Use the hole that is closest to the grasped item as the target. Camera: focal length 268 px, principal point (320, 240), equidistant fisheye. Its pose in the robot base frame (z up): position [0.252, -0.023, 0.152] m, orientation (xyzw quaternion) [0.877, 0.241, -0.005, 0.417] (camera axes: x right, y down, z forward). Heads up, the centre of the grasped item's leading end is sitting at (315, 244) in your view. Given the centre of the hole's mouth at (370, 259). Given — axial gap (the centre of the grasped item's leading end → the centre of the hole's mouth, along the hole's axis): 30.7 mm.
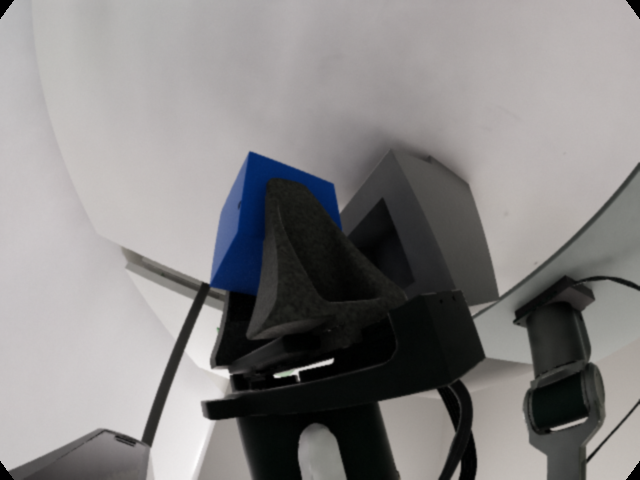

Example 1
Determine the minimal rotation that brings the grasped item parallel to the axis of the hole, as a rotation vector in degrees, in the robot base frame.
[3, 7, 7]
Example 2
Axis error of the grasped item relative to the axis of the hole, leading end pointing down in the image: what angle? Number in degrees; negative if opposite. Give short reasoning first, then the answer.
Leading end at (315, 244)
30 mm back along its center line: (264, 230)
If it were straight, that would be at (261, 240)
The difference has a component of 10.1 px up in the image
At about 2.01 px/mm, that's 10.1 / 2.01 = 5.0 mm
Its back end leans asin(5.0 / 30) = 10° that way, so its leading end points down in the image
Answer: 10
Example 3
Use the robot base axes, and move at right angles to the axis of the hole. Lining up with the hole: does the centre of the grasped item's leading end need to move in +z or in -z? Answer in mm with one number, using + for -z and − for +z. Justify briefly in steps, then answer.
Move down in the image ≈ 6.5 mm, along [0.35, -0.53, 0.77]
Move away from the camera ≈ -9.8 mm, along [-0.22, -0.85, -0.49]
z: 6.5 × 0.77 + -9.8 × -0.49 = 9.8 mm
Answer: -9.8
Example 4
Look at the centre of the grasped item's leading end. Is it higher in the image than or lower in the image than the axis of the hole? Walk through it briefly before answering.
Leading end at (315, 244), hole at (370, 259)
Gap along the axis ≈ 30.7 mm
Pushed straight in, it lands at (361, 248)
Its miss has a component of 11.1 px up in the image
Scale that way ≈ 1.72 px/mm
Offset = 11.1 / 1.72 = 6.5 mm
Answer: higher
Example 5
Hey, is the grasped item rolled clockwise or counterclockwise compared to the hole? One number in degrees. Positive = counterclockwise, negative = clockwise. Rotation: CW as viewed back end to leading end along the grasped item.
1
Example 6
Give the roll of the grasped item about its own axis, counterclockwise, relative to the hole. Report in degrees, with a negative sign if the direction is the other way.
1
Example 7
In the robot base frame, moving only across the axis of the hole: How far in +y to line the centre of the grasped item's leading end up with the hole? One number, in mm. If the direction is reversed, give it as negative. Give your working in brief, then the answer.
Move down in the image ≈ 6.5 mm, along [0.35, -0.53, 0.77]
Move away from the camera ≈ -9.8 mm, along [-0.22, -0.85, -0.49]
y: 6.5 × -0.53 + -9.8 × -0.85 = 4.9 mm
Answer: 4.9
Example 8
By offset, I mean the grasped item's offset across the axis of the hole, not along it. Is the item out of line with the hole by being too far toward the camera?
No
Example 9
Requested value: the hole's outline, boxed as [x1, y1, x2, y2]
[339, 196, 415, 317]
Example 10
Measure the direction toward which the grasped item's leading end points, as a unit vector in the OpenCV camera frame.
[0.84, 0.25, 0.48]
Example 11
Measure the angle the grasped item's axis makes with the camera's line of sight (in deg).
62 degrees
